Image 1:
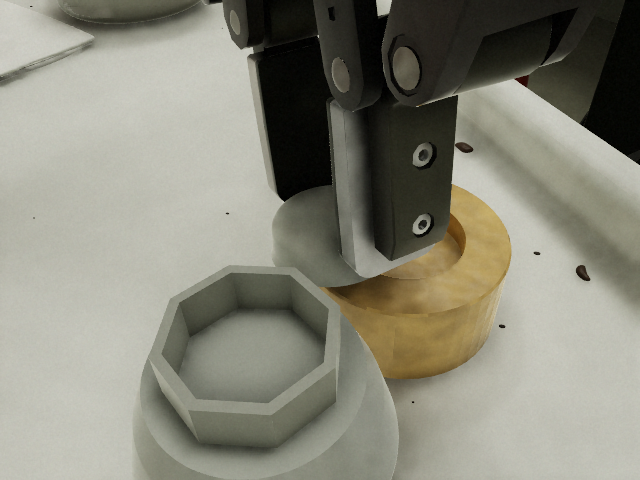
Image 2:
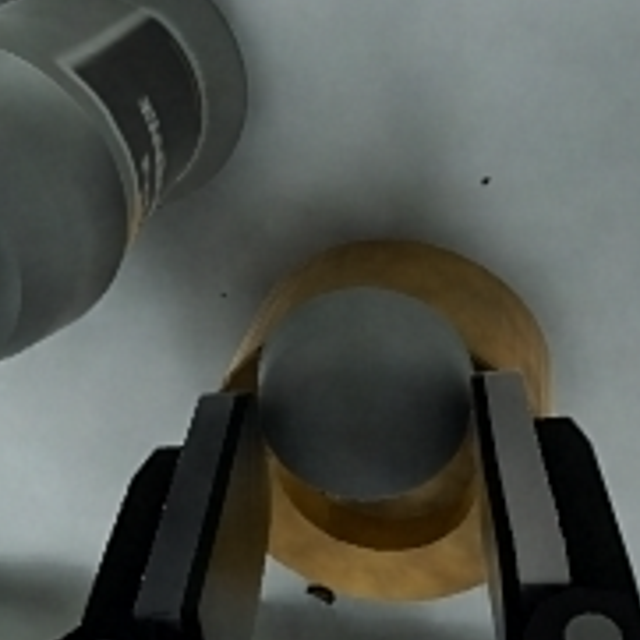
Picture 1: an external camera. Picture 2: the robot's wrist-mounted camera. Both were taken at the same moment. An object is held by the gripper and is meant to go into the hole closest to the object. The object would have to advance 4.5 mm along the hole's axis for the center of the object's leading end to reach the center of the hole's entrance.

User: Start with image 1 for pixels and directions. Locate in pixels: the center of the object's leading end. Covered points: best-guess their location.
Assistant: [333, 246]
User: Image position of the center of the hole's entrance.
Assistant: [404, 234]
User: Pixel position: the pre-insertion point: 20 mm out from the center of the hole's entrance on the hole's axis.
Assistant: [410, 170]
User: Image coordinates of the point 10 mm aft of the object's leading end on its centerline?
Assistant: [330, 211]
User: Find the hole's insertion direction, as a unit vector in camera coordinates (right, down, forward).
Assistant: [0.03, 0.73, 0.68]
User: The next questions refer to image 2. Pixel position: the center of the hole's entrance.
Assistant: [375, 472]
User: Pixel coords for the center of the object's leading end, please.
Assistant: [365, 379]
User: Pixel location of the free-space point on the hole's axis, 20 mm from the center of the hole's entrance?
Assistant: [351, 576]
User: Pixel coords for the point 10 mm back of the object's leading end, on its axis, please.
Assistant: [363, 427]
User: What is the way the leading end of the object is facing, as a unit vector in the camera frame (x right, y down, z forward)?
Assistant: [0.03, -0.39, 0.92]
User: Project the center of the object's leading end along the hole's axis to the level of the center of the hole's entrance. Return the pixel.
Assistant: [370, 360]
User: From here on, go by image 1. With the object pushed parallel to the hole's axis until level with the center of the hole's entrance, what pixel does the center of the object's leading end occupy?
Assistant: [333, 260]
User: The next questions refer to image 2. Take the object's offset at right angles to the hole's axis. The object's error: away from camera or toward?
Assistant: Toward the camera.
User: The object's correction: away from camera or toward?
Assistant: Away from the camera.
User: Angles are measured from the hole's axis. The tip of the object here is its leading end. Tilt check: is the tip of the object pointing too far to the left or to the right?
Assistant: left
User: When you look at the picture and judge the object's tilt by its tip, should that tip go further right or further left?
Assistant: The tip should go further right.
